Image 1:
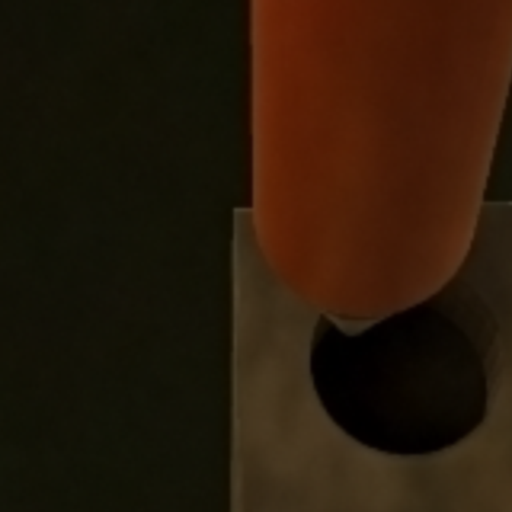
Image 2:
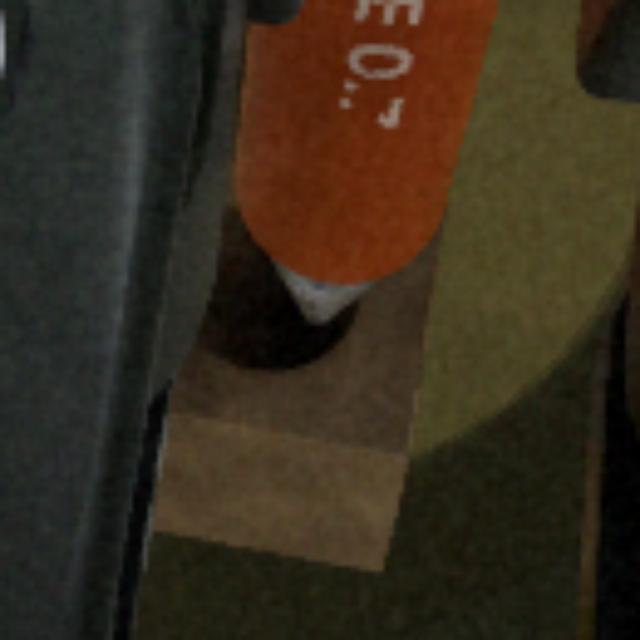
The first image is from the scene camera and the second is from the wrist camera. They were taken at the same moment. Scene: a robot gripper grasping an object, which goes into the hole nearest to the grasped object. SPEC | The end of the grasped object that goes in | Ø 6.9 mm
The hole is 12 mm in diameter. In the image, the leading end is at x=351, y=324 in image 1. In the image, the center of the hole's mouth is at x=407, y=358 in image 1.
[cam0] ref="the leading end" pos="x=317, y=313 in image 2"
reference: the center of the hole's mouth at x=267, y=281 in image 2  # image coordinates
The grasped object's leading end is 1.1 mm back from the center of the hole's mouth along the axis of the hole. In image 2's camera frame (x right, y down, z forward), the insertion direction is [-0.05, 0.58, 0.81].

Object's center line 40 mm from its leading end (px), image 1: x=378, y=100
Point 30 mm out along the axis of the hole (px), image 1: x=443, y=258
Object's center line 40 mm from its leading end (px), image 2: x=361, y=61
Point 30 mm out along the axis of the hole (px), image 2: x=295, y=56
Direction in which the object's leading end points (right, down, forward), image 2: [-0.04, 0.51, 0.86]
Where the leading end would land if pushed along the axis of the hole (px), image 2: x=315, y=320
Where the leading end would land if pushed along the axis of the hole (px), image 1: x=350, y=327

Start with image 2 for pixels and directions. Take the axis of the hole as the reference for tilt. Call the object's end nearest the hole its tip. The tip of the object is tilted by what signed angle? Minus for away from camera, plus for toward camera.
-5°

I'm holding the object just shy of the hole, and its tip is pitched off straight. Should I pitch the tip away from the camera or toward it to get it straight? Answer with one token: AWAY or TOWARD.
TOWARD

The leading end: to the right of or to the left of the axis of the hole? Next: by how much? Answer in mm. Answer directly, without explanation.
Right, 3.4 mm

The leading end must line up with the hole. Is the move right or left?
Left

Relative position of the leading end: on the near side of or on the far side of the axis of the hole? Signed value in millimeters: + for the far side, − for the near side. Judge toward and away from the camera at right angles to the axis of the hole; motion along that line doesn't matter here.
-2.2

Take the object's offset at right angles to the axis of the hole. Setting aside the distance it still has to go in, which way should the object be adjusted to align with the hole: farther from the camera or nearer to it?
Farther

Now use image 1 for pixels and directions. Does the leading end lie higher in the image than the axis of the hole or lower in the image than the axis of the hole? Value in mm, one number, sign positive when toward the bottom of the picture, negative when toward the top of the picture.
-1.9

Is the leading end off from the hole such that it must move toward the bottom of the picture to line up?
Yes
